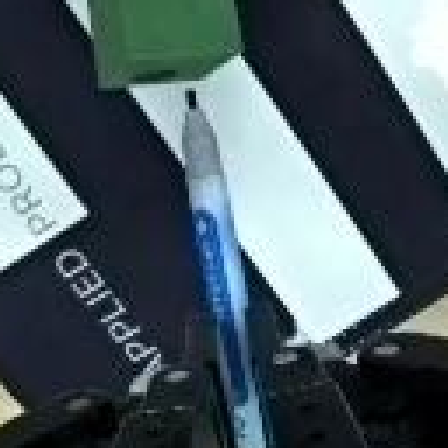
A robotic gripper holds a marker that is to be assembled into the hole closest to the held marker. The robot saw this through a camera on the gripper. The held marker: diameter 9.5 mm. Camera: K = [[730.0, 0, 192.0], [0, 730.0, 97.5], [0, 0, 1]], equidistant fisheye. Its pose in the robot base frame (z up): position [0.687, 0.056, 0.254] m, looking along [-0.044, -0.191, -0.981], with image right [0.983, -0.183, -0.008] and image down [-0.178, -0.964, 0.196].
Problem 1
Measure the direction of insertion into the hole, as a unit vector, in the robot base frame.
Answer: [0.00, 0.93, -0.36]
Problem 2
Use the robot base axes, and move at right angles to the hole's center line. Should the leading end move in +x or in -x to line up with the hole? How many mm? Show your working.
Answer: Move right ≈ -8.1 mm, along [1.00, -0.02, -0.06]
Move away from the camera ≈ -2.6 mm, along [-0.07, -0.36, -0.93]
x: -8.1 × 1.0 + -2.6 × -0.07 = -7.9 mm
Final answer: -x, 7.9 mm
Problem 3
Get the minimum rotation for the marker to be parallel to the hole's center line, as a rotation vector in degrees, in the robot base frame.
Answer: [-1, 0, -1]
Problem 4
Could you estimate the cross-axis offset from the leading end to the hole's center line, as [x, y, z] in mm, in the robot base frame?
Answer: [-7.9, 1.1, 2.9]
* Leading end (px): (190, 89)
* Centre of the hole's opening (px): (154, 76)
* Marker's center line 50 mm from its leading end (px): (227, 289)
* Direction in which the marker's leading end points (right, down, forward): [-0.18, -0.97, 0.16]
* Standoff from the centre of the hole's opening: 4.1 mm
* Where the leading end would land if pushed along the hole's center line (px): (187, 72)
